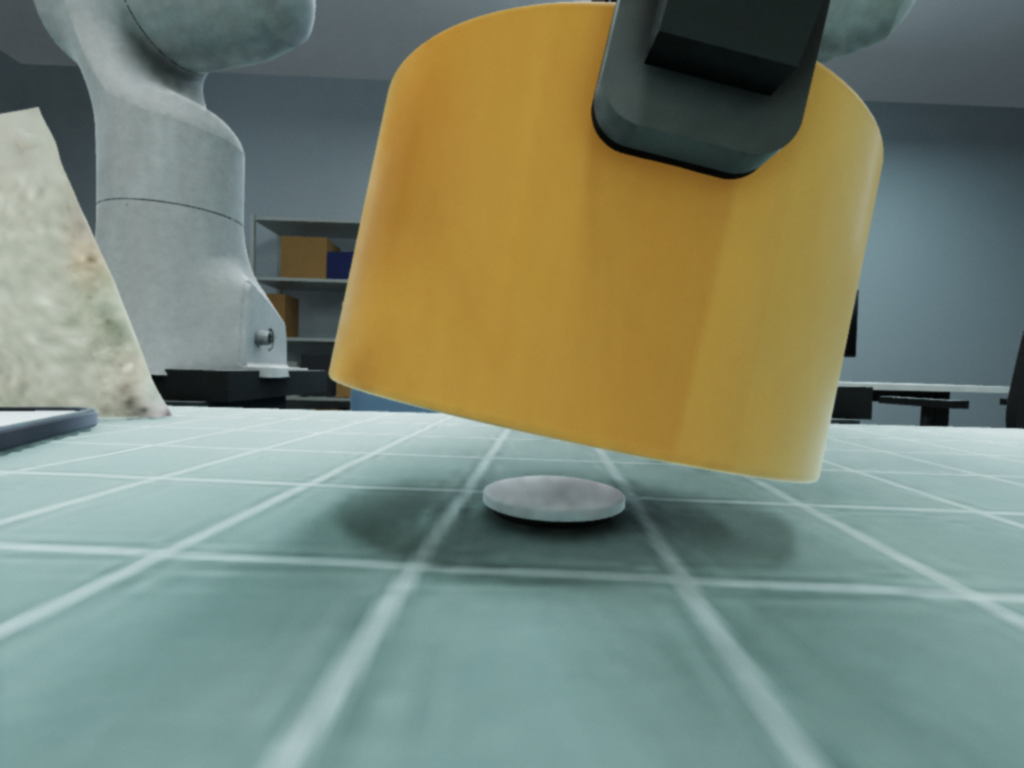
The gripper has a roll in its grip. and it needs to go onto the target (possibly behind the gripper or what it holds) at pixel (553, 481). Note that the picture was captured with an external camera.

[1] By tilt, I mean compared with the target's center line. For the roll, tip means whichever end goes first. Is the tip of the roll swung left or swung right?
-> It's swung left.
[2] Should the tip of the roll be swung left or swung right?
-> It should be swung right.
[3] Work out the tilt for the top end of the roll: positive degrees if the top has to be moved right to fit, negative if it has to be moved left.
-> -10°
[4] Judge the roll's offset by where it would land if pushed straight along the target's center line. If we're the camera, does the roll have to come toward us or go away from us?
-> toward us
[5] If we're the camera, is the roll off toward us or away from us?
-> away from us
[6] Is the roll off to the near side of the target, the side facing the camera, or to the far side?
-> far
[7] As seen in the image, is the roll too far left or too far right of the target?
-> Too far right
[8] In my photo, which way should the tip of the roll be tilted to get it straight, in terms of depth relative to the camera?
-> Away from the camera
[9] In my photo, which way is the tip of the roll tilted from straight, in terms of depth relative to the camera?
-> Toward the camera
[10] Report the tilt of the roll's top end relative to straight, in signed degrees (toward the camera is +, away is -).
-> -3°
